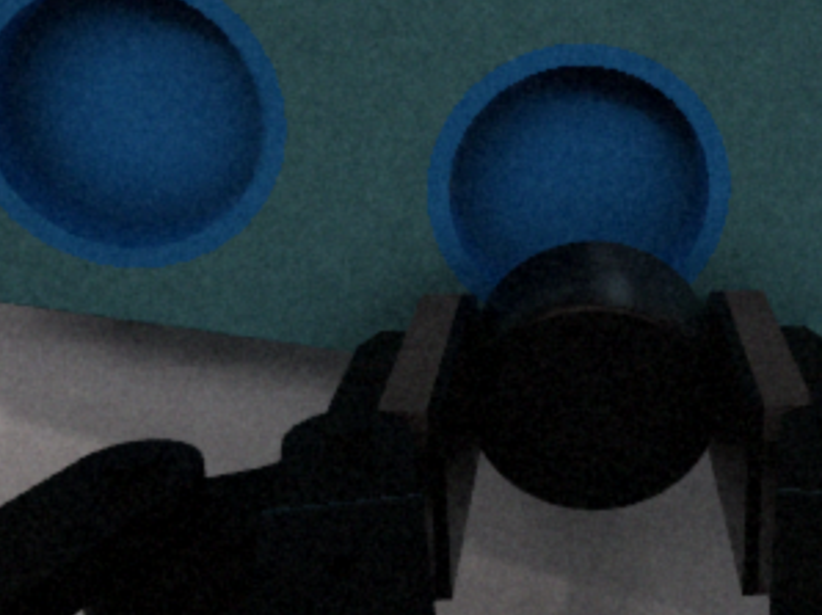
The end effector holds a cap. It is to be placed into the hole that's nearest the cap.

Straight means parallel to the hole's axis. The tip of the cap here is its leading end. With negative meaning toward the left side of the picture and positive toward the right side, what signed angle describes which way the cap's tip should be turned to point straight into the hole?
-4°
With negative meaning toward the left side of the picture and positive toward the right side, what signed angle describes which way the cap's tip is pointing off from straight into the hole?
+4°
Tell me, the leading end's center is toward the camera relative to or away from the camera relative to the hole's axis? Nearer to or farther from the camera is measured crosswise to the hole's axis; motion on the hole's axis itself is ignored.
away
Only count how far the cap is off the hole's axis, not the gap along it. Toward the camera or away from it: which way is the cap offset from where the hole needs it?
Away
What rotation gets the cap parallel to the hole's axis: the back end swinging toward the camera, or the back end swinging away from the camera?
toward
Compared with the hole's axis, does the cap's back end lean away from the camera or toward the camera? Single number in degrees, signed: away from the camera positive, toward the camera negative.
4
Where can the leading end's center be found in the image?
(592, 345)
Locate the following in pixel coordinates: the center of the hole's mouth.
(580, 194)
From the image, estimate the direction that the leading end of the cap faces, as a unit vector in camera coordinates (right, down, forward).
[-0.03, -0.42, 0.91]
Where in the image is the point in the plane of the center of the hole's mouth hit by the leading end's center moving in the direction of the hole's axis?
(590, 333)
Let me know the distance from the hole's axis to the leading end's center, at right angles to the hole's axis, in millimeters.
20 mm
